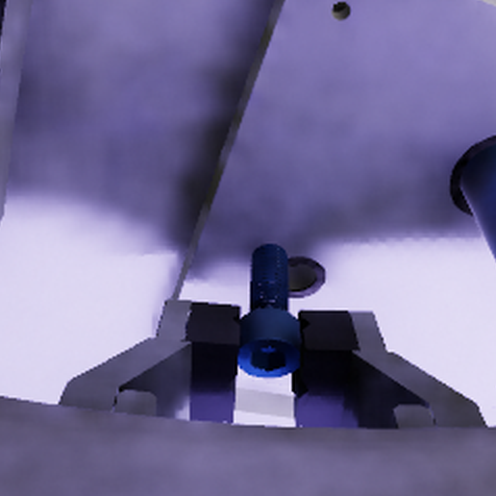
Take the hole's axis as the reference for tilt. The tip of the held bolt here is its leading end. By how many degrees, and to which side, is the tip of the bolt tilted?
4° to the right
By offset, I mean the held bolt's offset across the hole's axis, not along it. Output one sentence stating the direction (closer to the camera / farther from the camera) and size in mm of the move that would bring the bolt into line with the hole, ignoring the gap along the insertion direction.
Move it 7.8 mm farther from the camera.
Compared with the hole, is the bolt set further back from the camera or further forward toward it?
Further forward
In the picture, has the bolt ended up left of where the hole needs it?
Yes
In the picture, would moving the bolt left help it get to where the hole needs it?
No
